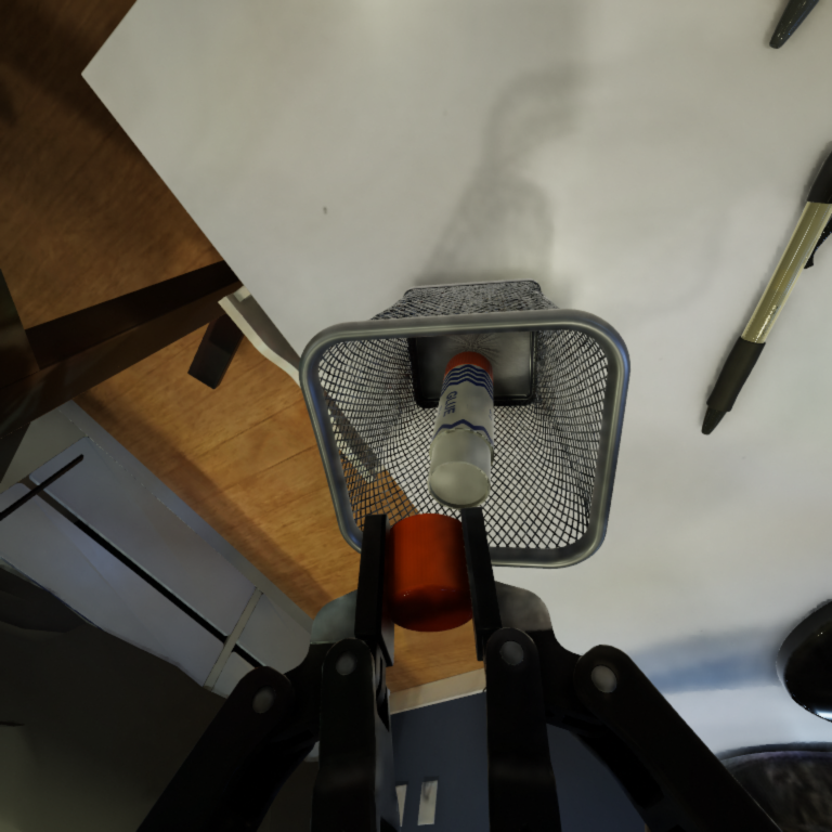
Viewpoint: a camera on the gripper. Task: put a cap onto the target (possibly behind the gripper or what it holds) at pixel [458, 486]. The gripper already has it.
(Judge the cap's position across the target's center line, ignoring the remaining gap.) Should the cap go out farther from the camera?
No

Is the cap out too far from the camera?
Yes

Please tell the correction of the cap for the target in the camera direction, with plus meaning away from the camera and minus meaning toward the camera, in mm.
-3 mm

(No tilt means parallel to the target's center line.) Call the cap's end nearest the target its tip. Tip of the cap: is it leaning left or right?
Left.

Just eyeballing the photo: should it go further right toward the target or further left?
It should go further right.

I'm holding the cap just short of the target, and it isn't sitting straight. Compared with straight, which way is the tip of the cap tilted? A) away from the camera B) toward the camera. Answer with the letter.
B

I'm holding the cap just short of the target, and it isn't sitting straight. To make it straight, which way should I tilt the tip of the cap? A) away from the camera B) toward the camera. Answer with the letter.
A

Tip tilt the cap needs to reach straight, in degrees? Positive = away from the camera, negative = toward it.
+8°
